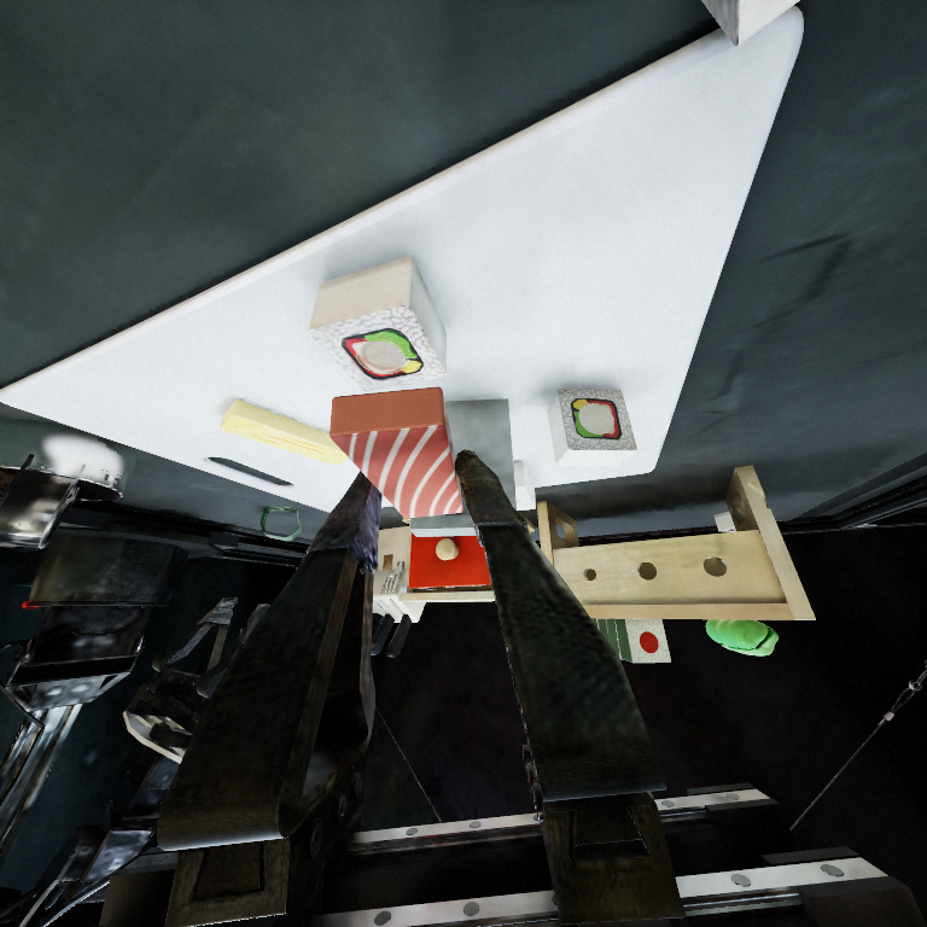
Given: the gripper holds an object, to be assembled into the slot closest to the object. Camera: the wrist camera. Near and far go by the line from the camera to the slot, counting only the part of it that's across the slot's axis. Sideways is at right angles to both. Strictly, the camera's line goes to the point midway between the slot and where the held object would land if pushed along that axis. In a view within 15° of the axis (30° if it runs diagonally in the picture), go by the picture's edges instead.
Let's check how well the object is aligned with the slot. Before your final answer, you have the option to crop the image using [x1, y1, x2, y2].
[350, 400, 530, 580]
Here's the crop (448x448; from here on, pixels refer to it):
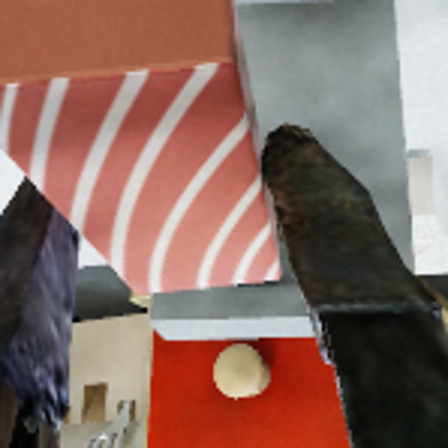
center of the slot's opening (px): (261, 255)
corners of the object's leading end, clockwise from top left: (134, 235), (276, 220), (282, 281), (135, 296)
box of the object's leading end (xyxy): [134, 220, 282, 296]
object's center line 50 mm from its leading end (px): (149, 140)
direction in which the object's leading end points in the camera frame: [0.05, 0.39, 0.92]
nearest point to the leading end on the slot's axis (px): (250, 217)
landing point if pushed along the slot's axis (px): (224, 291)
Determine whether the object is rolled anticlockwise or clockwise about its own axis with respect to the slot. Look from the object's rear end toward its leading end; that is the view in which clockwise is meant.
anticlockwise
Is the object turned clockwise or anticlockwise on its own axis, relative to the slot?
anticlockwise
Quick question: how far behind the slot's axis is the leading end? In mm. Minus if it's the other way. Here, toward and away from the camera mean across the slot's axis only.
-4.1
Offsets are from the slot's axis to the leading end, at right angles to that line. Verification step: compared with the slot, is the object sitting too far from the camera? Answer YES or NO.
NO
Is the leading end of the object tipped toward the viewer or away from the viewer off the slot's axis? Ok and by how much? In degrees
away, 1 degree
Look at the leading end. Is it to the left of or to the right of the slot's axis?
left
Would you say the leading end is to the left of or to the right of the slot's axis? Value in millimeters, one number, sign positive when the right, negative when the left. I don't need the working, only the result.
-9.6
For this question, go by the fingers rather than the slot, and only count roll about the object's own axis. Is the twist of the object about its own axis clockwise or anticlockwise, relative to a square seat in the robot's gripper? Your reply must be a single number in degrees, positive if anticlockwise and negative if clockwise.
0
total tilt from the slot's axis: 1 degree
